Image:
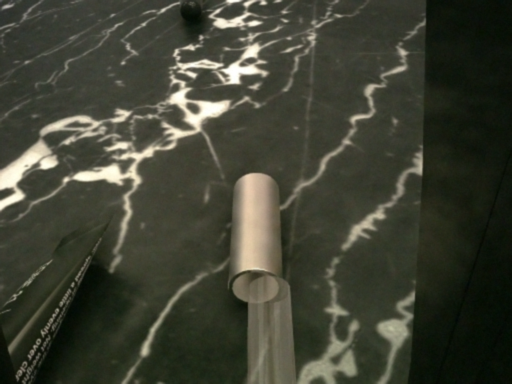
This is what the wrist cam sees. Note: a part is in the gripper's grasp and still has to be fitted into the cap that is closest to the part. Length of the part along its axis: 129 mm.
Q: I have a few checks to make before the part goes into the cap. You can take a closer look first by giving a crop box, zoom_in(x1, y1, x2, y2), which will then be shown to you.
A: zoom_in(160, 210, 320, 370)
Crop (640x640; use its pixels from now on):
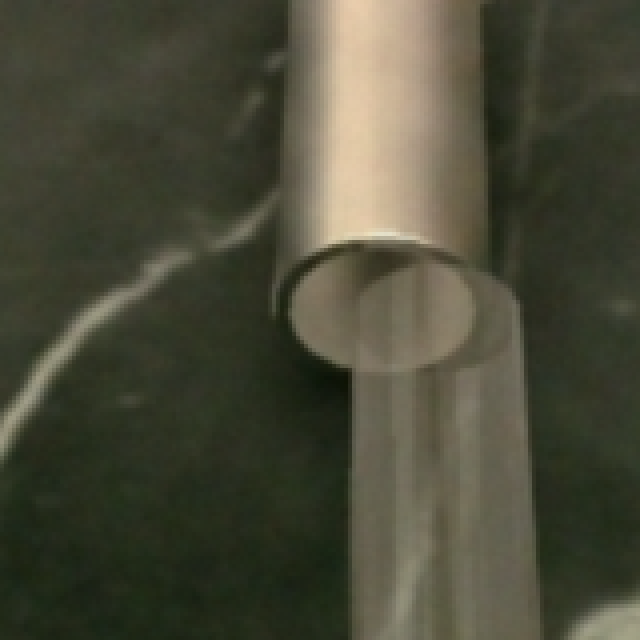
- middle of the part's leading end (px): (436, 318)
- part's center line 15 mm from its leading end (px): (442, 523)
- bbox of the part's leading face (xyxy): [352, 263, 520, 372]
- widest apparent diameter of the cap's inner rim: 185 px
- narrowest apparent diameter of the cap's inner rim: 122 px
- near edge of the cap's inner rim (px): (381, 248)
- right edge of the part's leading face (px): (521, 318)
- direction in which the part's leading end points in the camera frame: [0.00, -0.66, 0.76]
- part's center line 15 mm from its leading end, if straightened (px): (439, 519)
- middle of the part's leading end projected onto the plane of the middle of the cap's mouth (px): (436, 285)
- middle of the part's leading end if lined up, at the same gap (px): (382, 345)
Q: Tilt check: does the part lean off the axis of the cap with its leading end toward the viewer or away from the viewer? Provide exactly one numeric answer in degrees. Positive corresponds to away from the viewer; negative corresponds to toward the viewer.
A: -1
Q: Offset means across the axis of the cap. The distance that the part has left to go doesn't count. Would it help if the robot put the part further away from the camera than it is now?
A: Yes
